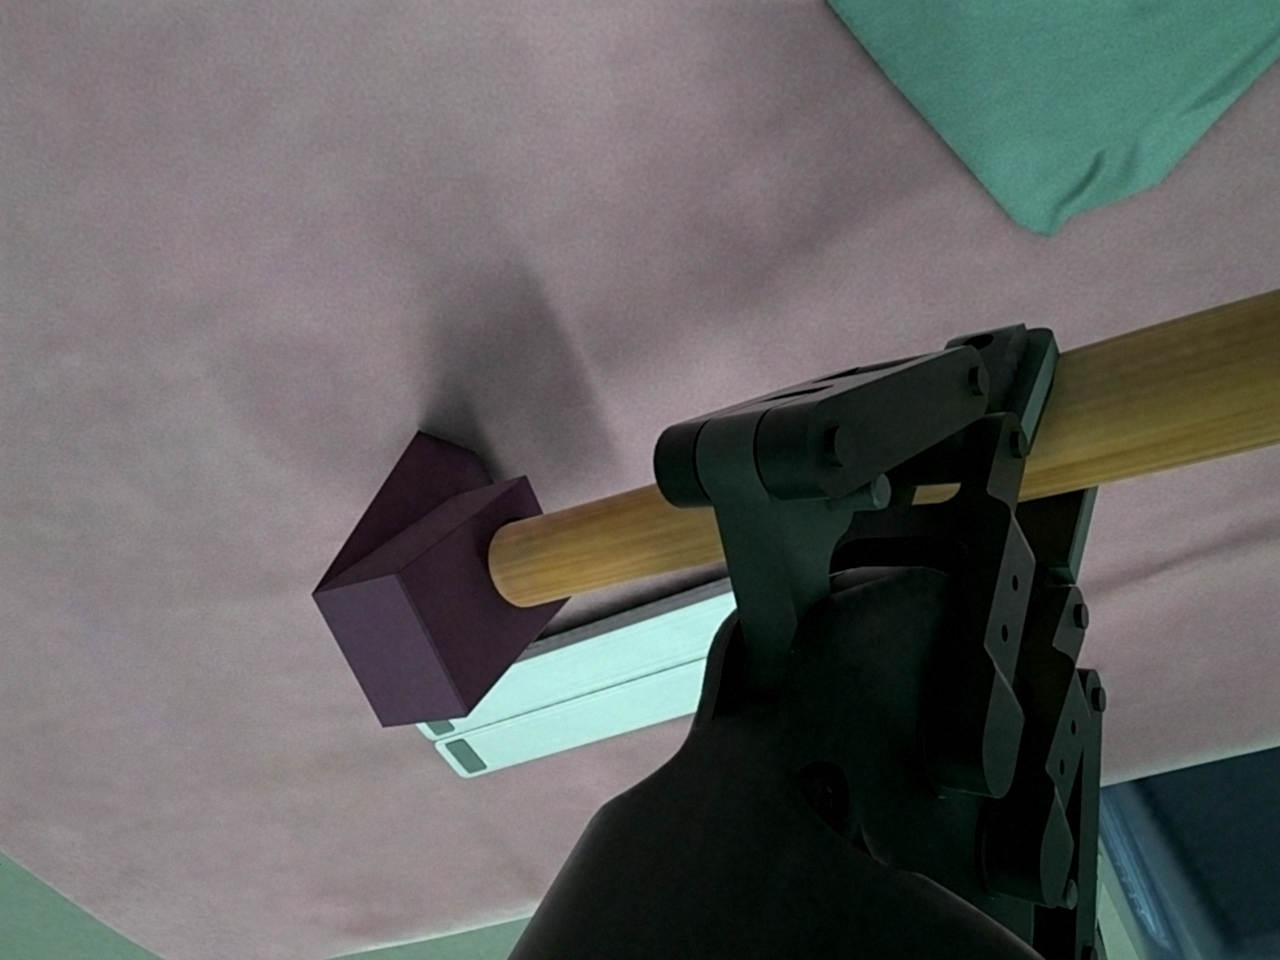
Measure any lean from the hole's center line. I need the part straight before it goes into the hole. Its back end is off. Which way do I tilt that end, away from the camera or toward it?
Away from the camera.

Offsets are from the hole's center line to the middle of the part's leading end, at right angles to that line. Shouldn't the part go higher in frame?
Yes

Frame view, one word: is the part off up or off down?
down

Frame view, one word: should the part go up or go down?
up

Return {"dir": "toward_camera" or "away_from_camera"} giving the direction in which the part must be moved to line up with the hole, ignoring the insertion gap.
{"dir": "away_from_camera"}

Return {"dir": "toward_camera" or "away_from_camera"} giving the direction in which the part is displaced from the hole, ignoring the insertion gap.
{"dir": "toward_camera"}

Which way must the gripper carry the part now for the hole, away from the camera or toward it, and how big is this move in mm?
Away from the camera, 13.8 mm.
